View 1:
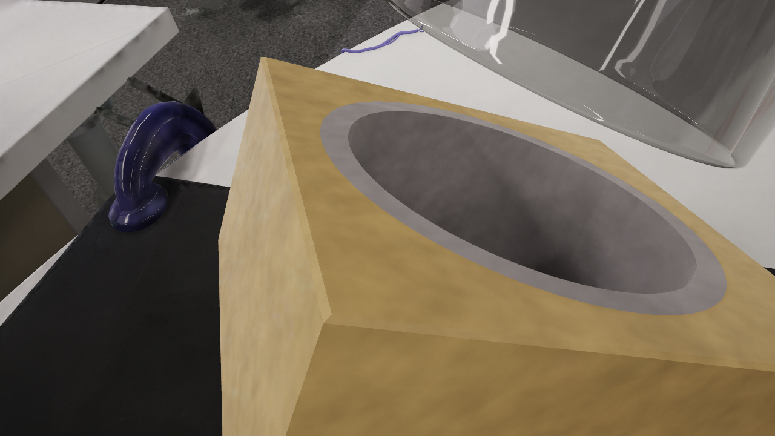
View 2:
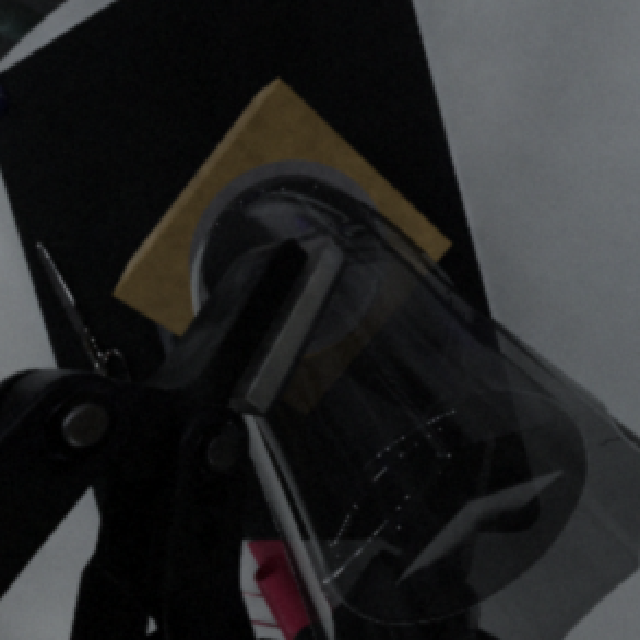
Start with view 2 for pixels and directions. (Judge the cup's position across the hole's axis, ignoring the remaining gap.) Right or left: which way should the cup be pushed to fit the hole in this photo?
It should be pushed to the right.

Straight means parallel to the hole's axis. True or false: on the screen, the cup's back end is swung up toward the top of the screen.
False

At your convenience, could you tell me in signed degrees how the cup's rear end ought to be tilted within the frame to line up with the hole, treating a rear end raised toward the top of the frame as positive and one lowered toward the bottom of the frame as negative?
+4°

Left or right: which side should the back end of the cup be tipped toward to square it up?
Left

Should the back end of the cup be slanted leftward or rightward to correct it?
It should be slanted leftward.

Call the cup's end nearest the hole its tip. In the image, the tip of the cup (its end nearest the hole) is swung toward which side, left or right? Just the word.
left

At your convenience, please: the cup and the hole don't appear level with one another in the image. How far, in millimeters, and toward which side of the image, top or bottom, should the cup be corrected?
Toward the bottom, 1.2 mm

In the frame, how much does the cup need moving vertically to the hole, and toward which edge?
1.2 mm, toward the bottom edge
